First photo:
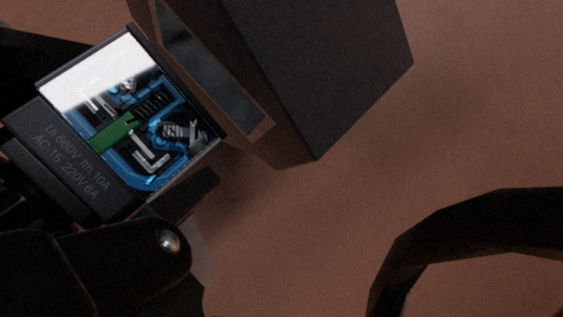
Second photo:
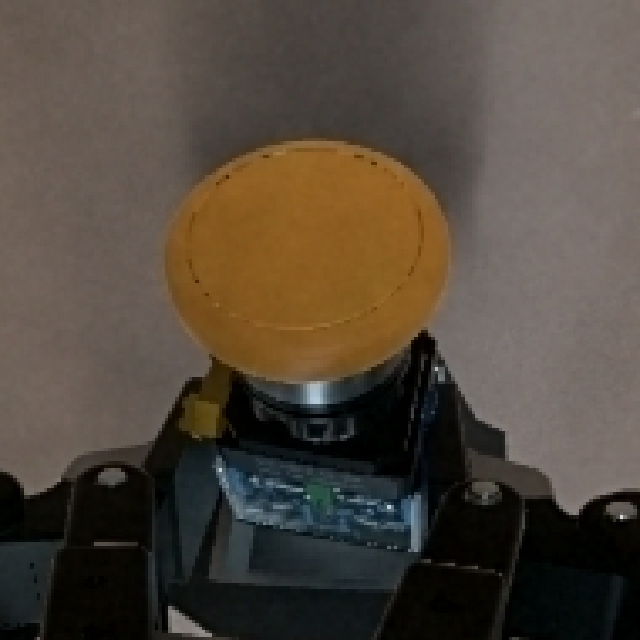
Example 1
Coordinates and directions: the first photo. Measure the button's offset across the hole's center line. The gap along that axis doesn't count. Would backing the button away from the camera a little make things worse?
Yes

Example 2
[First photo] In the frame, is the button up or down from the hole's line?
It's up from the line in the frame.

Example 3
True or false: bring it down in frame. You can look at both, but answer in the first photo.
True

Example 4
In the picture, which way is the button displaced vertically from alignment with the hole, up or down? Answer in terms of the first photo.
Up

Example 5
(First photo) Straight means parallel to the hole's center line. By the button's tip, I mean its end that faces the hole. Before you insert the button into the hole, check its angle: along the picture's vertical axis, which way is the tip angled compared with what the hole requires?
Down

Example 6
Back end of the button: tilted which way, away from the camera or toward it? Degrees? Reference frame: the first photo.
Toward the camera, 8°
